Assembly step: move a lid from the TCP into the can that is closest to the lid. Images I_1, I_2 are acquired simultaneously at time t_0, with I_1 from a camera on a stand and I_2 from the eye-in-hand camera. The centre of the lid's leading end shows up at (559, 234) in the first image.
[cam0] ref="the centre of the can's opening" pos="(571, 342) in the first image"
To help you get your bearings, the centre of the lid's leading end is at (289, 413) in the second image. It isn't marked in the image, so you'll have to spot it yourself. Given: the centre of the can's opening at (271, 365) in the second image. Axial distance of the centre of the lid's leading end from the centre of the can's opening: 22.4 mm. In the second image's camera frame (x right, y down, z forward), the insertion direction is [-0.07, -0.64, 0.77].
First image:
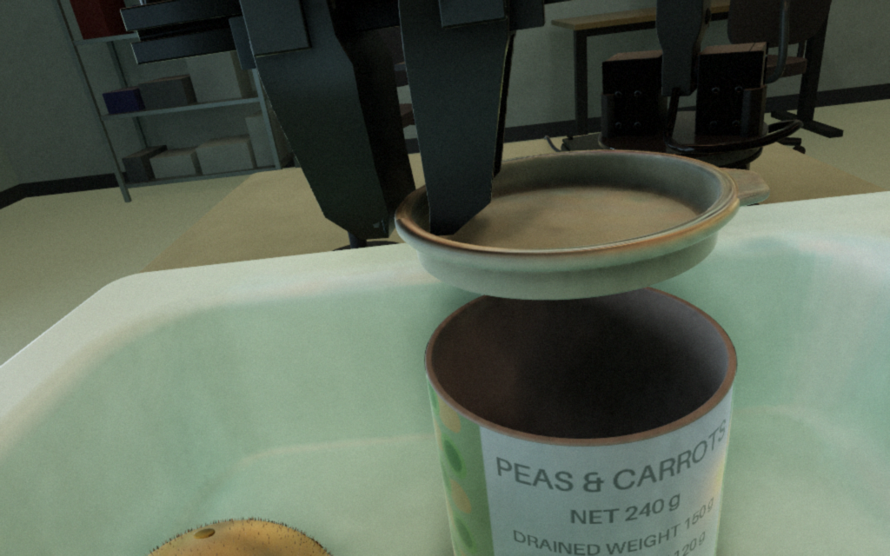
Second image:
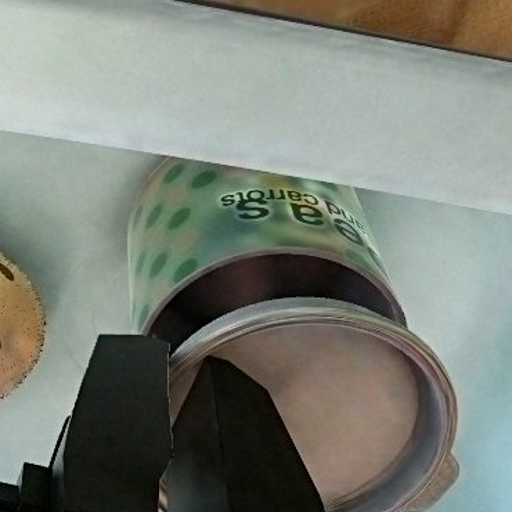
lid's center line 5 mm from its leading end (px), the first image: (558, 211)
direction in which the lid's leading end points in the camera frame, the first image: [0.13, 0.90, 0.41]
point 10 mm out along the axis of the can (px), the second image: (278, 394)
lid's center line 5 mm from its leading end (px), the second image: (292, 429)
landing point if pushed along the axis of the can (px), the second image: (274, 346)
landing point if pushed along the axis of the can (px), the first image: (563, 329)

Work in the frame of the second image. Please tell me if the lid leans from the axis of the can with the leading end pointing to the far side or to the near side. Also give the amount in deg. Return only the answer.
far side, 1°

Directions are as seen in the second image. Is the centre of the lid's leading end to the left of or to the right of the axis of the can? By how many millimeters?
right, 1 mm

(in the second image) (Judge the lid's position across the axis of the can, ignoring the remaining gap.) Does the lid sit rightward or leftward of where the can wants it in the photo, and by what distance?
Rightward, 1 mm

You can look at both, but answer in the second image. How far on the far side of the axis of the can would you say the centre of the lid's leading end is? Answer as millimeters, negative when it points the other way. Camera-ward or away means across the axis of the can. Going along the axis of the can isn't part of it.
-5

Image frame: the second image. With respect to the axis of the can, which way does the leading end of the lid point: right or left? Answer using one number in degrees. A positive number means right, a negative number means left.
0

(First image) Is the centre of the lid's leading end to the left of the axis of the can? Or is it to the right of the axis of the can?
left

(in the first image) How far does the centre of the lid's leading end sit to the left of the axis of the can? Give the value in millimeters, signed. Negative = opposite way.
2
